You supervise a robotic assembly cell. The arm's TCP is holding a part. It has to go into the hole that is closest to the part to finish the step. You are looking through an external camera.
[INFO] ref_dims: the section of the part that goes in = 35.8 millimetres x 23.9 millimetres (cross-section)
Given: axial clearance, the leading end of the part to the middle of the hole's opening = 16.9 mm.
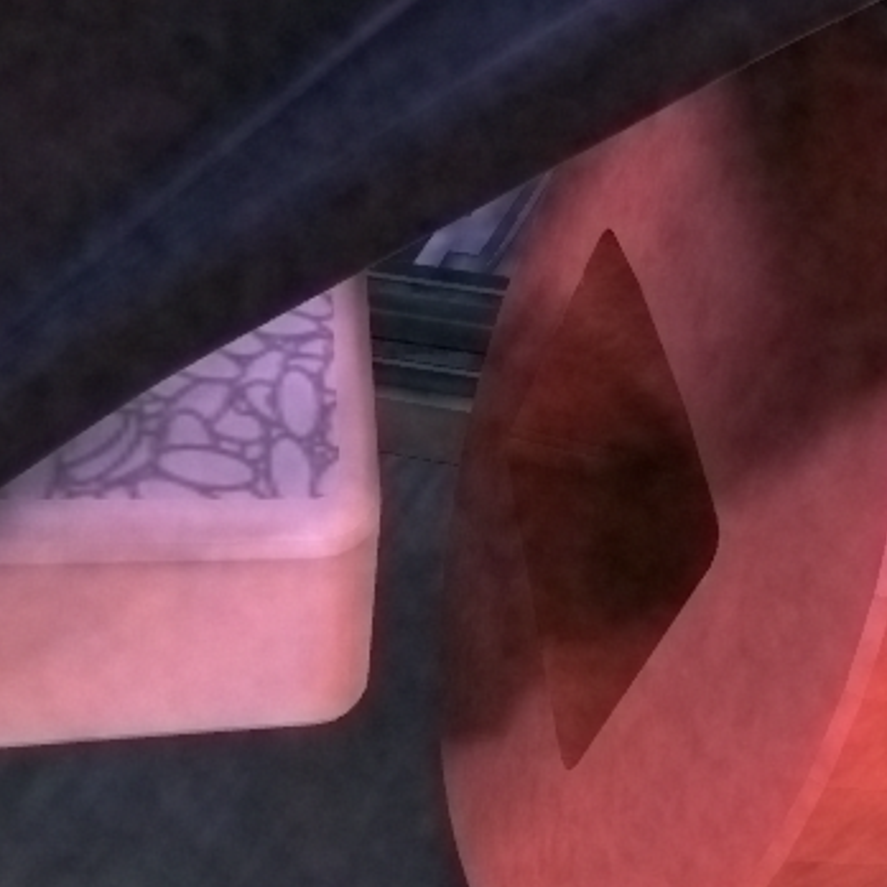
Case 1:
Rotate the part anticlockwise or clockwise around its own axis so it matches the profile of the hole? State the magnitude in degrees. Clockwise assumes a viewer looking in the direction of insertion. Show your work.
Across its leading end, its midline runs from [352, 225] to [380, 635]
Matched to the hole, that would run from [351, 264] to [382, 599]
So it's rolled about 12° clockwise
Answer: Anticlockwise, 12°

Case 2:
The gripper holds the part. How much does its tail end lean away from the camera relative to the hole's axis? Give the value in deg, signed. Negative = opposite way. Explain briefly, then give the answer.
If it were straight, the part would be seen about 80° from end-on
It's seen about 87° from end-on
Its tail end leans 87 - 80 = 7° further from the camera, so its leading end points nearer to the camera
Answer: 7

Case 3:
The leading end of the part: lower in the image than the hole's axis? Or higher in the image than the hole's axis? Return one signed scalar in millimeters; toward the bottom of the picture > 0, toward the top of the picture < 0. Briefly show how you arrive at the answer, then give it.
Leading end at [364, 404], hole at [590, 477]
Gap along the axis ≈ 16.9 mm
Pushed straight in, it lands at [598, 457]
Its miss has a component of 21.1 px toward the top of the picture
Scale that way ≈ 13.61 px/mm
Offset = 21.1 / 13.61 = 1.6 mm
Answer: -1.6

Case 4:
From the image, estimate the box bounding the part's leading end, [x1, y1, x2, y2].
[349, 85, 390, 719]

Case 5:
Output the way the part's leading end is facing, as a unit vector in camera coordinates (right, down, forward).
[0.94, -0.03, 0.35]

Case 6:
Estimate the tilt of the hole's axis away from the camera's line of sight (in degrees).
68°

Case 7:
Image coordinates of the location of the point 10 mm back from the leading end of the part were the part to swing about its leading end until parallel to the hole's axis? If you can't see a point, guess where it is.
[197, 366]

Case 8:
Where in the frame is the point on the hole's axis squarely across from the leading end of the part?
[357, 427]
